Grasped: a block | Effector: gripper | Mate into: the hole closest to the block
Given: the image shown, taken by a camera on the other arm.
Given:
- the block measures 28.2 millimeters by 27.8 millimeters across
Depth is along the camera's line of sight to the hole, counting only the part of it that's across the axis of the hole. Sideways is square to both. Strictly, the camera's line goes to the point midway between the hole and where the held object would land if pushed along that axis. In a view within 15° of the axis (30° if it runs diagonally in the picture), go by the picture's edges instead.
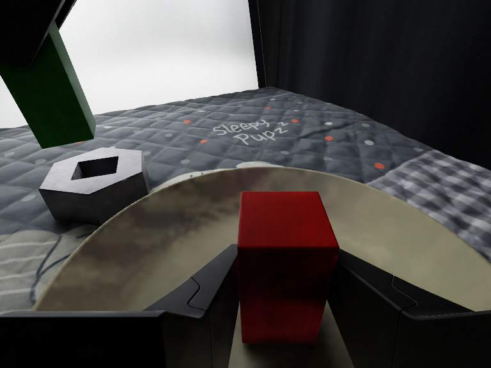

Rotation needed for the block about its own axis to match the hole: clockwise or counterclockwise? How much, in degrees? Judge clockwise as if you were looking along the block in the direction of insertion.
clockwise, 3.5°

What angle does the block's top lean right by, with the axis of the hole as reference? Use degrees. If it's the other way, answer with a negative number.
-3.1

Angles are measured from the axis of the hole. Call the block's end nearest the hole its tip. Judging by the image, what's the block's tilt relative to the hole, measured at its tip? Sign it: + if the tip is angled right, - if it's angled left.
3.1°

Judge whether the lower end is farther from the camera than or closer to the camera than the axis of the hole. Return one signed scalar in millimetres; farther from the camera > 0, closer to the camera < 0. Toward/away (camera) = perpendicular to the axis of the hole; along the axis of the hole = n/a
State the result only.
-13.6

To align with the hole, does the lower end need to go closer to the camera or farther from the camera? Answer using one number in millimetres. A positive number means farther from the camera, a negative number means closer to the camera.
13.6

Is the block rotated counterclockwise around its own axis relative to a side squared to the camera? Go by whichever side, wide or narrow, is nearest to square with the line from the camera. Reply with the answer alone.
no

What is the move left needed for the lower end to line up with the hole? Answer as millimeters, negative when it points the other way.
-7.0

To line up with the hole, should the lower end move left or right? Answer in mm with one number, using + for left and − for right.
-7.0

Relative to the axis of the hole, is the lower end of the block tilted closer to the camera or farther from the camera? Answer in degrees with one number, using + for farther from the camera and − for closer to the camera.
0.4

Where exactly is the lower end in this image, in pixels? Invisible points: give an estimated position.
[71, 135]

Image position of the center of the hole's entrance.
[96, 167]

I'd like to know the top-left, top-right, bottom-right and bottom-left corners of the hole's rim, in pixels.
[78, 161], [118, 155], [116, 173], [70, 180]

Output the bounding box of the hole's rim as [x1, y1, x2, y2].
[70, 155, 118, 180]

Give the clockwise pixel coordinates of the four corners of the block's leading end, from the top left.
[51, 132], [96, 124], [94, 139], [41, 149]

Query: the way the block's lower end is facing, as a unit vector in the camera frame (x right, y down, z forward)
[0.05, 0.82, 0.58]

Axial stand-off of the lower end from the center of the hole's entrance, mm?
31.7 mm

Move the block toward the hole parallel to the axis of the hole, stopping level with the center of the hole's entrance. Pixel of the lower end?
[88, 177]

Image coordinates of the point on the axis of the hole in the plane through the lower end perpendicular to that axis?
[81, 127]

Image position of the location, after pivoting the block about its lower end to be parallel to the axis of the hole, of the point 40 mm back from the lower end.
[44, 68]
